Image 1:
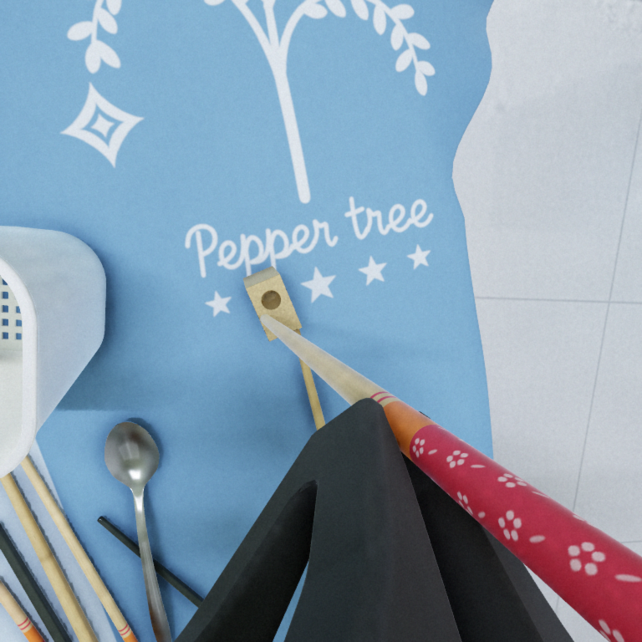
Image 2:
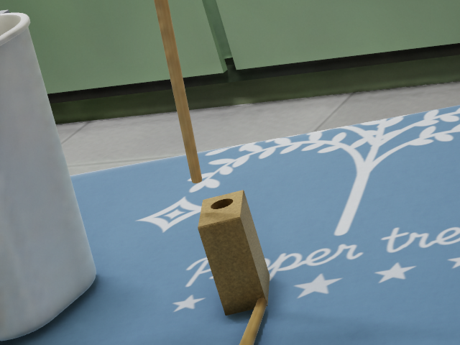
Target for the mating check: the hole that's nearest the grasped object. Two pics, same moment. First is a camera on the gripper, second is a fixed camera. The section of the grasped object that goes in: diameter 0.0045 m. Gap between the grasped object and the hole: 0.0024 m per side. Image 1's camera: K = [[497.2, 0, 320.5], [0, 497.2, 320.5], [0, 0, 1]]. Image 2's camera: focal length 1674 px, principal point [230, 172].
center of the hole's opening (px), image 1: [271, 300]
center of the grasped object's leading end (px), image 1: [264, 318]
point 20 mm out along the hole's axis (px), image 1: [275, 307]
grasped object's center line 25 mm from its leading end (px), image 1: [273, 325]
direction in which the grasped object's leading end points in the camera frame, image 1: [-0.24, -0.11, 0.97]
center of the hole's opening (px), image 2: [221, 203]
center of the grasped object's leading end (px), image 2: [197, 182]
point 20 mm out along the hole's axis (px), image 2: [207, 157]
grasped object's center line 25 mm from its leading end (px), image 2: [185, 120]
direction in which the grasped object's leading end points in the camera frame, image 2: [0.18, 0.94, 0.29]
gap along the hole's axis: 13 mm
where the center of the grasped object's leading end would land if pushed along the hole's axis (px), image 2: [206, 211]
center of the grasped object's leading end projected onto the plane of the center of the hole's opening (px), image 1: [262, 313]

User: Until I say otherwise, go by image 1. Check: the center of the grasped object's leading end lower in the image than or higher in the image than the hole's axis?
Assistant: lower

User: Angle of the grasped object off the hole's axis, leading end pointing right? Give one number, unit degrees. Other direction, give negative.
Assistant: -3

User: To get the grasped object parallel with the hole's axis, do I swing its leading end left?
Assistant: no

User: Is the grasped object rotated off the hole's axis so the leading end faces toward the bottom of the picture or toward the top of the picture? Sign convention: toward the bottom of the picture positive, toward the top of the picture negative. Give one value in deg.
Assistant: 6

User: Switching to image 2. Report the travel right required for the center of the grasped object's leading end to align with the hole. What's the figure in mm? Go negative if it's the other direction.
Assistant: 7

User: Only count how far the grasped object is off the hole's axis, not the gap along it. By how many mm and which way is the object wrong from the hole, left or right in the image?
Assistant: 7 mm left

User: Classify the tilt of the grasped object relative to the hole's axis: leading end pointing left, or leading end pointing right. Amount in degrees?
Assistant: 6° left
